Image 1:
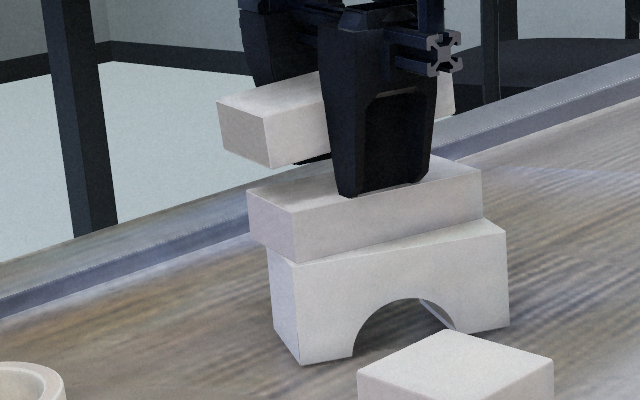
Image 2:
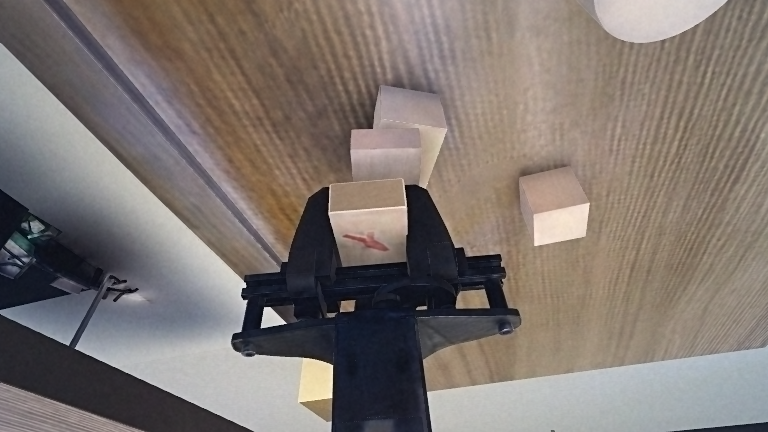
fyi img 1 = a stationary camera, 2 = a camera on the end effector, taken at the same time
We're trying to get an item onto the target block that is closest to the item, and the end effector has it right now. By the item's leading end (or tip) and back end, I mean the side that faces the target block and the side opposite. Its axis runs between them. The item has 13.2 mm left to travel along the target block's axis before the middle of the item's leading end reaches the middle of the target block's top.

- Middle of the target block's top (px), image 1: (363, 179)
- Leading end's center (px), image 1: (340, 132)
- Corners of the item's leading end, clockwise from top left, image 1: (222, 150), (399, 98), (457, 113), (271, 171)
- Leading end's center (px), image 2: (372, 227)
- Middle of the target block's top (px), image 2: (386, 201)
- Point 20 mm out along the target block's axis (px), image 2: (387, 234)
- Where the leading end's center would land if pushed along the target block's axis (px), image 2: (372, 206)
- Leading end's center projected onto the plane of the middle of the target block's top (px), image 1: (343, 176)

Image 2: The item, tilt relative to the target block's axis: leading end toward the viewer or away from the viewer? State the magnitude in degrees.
4 deg toward

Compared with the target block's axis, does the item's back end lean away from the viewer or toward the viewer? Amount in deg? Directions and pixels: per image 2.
4 deg away

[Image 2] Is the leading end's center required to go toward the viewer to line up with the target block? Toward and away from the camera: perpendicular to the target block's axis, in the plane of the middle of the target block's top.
Yes

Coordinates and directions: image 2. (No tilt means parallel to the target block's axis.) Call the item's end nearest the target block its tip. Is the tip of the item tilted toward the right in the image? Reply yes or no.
no

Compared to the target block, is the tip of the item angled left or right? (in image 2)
Left.

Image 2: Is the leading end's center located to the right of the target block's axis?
No

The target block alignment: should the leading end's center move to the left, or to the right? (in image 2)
Right

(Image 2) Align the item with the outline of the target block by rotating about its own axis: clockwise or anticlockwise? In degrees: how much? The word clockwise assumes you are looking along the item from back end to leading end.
3 deg clockwise

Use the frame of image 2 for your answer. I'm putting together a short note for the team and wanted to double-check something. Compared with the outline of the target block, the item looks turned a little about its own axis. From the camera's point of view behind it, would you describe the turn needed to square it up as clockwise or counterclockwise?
Clockwise
